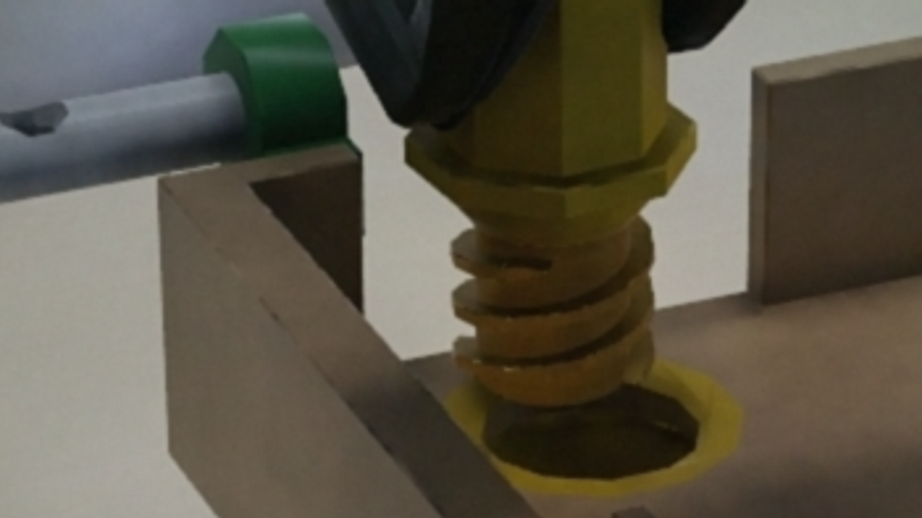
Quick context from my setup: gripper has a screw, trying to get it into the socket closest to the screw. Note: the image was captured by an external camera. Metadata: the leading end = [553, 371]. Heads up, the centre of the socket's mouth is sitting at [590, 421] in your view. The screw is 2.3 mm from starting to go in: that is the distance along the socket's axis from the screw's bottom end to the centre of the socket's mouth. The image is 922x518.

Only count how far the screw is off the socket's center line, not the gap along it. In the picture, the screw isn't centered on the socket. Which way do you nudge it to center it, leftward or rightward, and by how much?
Rightward, 3.3 mm
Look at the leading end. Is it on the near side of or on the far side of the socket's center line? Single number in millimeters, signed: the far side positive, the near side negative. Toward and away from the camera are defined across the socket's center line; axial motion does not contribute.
5.4
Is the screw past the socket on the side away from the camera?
Yes
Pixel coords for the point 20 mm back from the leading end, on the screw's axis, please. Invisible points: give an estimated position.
[551, 170]
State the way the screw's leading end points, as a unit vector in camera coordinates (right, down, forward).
[0.02, 0.88, 0.48]
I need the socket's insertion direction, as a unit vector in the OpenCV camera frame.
[0.01, 0.87, 0.49]
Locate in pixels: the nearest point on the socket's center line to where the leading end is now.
[590, 399]
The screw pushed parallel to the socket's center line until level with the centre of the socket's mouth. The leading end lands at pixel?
[553, 393]
